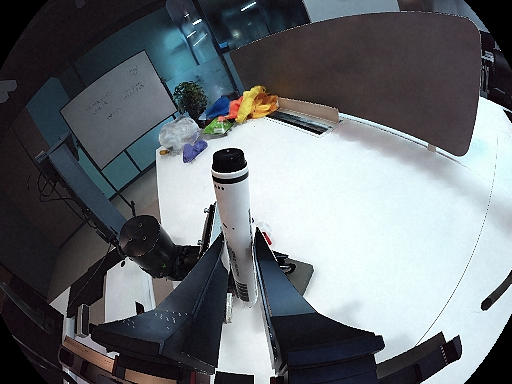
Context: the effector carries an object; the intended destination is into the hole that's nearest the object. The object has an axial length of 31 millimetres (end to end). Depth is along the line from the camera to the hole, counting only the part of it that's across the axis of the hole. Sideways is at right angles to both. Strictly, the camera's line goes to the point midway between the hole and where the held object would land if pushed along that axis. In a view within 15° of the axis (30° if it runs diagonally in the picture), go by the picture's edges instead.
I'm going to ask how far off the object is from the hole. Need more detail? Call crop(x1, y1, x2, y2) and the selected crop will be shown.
crop(240, 200, 340, 300)
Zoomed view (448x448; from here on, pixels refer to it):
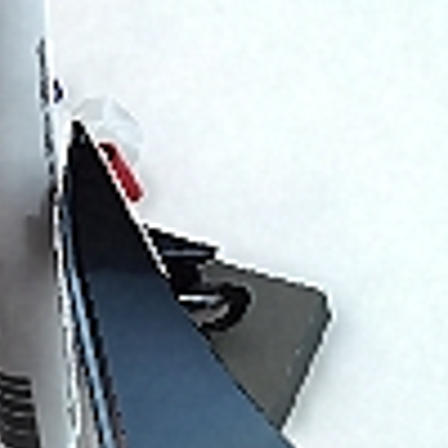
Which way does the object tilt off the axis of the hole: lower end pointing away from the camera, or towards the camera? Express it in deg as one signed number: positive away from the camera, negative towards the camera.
0
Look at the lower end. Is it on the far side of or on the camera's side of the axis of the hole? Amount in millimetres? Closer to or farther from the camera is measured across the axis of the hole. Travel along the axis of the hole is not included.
1 mm to the camera's side
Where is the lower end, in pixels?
[201, 312]
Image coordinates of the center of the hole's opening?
[223, 305]
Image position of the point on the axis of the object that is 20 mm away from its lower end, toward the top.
[187, 290]
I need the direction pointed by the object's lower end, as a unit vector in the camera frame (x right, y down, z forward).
[0.35, 0.69, 0.63]
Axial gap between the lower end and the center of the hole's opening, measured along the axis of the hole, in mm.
Unclear at this size: roughly 0 to 32 mm. A closer look would settle it.
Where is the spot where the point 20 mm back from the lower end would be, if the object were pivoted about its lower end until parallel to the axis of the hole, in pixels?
[187, 289]
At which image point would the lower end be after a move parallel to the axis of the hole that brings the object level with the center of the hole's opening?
[206, 319]
